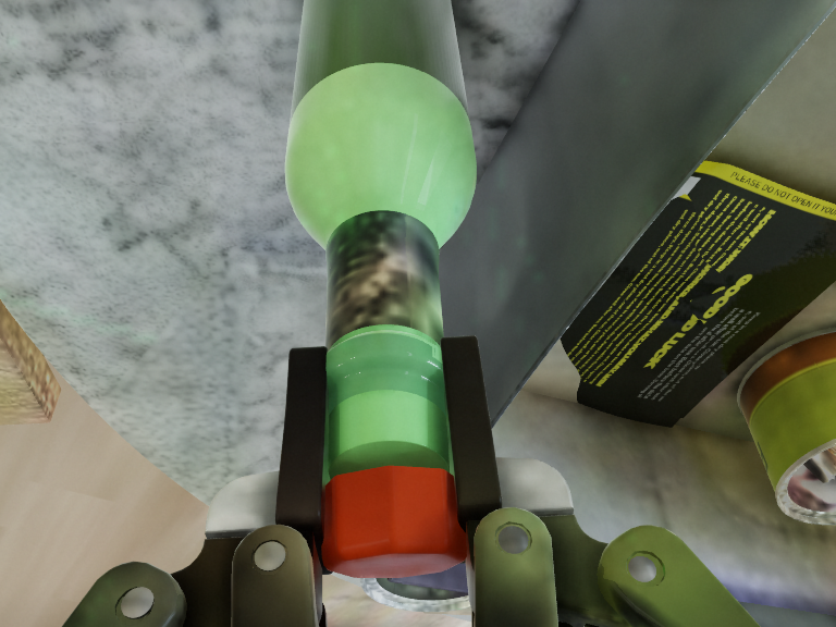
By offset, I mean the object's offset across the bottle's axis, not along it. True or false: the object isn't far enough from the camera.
True
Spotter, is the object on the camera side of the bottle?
Yes
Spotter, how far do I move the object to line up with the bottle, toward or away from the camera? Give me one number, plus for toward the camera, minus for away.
-2.4 mm
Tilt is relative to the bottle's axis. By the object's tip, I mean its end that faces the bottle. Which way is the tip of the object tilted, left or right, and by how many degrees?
Left, 2 degrees
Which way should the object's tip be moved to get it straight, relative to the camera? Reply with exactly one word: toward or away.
away
